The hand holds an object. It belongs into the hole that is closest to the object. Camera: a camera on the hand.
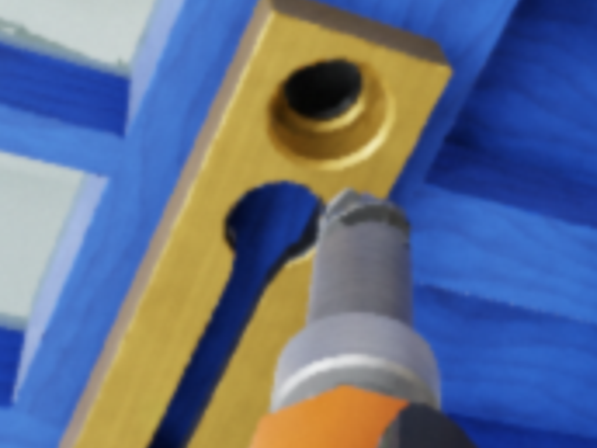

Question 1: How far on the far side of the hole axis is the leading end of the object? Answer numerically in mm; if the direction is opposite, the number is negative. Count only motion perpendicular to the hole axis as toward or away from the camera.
2.6

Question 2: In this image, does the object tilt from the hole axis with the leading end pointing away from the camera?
Yes

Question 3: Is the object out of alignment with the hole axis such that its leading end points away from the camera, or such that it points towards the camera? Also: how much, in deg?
Away, 5°

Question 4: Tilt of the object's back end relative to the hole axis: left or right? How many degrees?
Left, 11°

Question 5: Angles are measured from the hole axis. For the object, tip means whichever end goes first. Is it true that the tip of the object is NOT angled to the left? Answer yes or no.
yes

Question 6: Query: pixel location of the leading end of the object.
x=365, y=198

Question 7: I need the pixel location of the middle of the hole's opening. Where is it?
x=330, y=113

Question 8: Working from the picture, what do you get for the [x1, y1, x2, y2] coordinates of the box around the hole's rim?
[271, 61, 388, 163]

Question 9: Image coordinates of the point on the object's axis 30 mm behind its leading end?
x=358, y=365

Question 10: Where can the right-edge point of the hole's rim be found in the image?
x=387, y=96

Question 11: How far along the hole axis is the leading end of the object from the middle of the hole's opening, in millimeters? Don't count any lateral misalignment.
18.4 mm

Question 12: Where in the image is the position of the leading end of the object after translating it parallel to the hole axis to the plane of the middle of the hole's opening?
x=344, y=124

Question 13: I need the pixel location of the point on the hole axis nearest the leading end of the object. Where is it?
x=350, y=187

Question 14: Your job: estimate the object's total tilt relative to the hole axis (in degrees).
12°
